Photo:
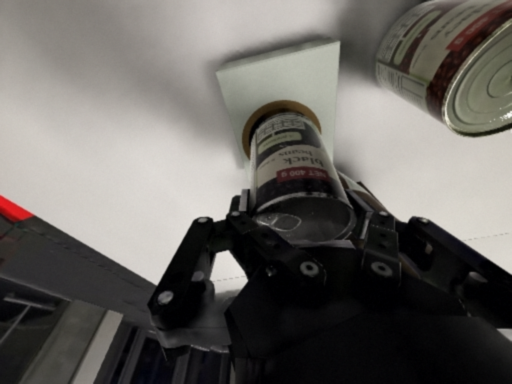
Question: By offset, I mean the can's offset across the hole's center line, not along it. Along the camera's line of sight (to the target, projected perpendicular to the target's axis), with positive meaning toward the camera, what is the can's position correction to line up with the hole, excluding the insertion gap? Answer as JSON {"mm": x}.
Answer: {"mm": -3.9}
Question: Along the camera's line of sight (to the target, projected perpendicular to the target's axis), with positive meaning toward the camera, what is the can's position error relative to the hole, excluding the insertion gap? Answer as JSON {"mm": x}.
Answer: {"mm": 3.9}
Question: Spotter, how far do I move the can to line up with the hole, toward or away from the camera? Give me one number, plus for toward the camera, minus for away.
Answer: -3.9 mm
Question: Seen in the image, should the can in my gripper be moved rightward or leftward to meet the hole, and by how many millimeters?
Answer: Leftward, 3.4 mm
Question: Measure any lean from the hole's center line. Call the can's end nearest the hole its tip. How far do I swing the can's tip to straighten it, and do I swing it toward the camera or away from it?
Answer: 5°, away from the camera
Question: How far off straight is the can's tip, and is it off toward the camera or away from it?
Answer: 5°, toward the camera
